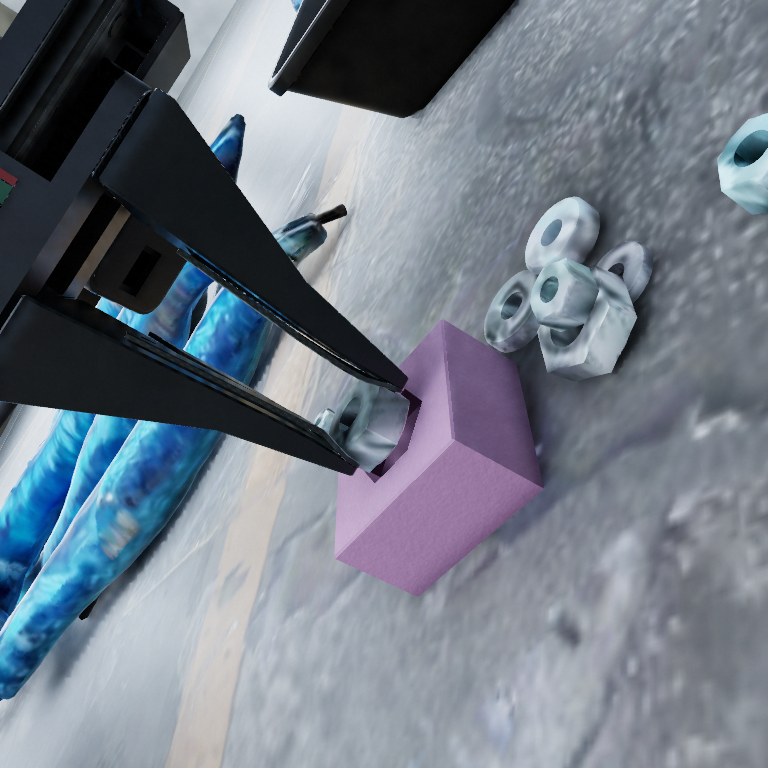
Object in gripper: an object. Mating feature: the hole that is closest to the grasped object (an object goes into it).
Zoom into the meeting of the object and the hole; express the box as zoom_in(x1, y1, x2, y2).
zoom_in(310, 380, 480, 550)
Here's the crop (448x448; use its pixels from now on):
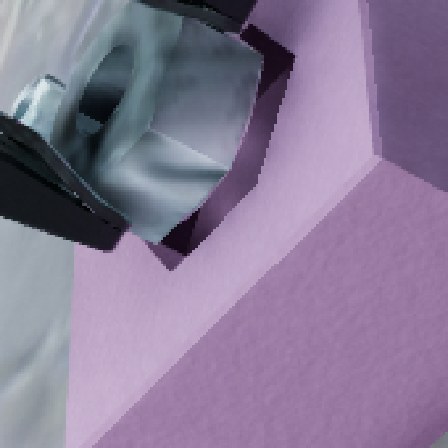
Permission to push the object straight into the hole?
Yes. It's lined up and straight, so guide it straight in.
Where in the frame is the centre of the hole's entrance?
(211, 144)
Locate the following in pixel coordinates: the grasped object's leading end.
(197, 136)
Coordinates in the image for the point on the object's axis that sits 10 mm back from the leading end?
(105, 89)
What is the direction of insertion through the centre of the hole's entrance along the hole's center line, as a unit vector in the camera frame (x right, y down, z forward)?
[0.82, 0.45, 0.36]
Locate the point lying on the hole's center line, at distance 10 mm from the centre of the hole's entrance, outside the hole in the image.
(119, 95)
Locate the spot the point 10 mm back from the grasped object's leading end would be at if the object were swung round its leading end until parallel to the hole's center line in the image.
(104, 87)
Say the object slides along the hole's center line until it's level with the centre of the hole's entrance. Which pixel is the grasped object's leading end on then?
(212, 144)
